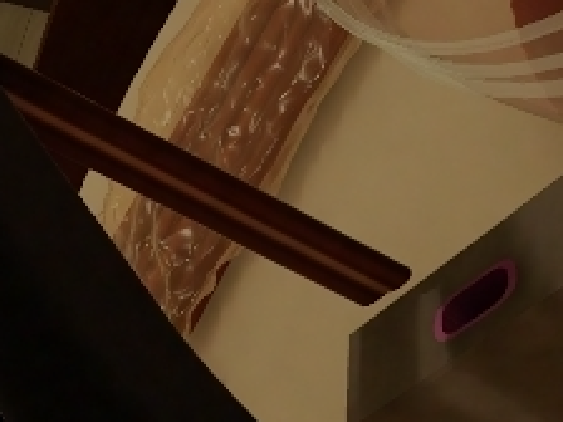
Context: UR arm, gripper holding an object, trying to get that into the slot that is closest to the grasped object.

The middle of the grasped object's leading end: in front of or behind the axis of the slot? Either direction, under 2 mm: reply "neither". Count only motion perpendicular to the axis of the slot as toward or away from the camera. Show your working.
Leading end at (385, 287), slot at (473, 301)
Gap along the axis ≈ 3.7 mm
Pushed straight in, it lands at (421, 307)
Its miss has a component of 42.9 px away from the viewer
Scale that way ≈ 6.51 px/mm
Offset = 42.9 / 6.51 = 6.6 mm
Answer: Behind

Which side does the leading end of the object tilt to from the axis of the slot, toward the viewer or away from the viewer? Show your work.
If it were straight, the object would be seen about 63° from end-on
It's seen about 52° from end-on
Its back end leans 63 - 52 = 11° toward the viewer, so its leading end points away from the viewer
Answer: Away

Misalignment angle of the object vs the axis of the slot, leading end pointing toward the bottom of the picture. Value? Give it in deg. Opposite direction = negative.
-1

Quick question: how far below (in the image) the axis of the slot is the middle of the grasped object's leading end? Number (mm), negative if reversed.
+2.6
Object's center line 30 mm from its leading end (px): (98, 139)
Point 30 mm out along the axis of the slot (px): (155, 124)
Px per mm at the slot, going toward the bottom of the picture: 12.4
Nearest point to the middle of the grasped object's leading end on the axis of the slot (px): (435, 279)
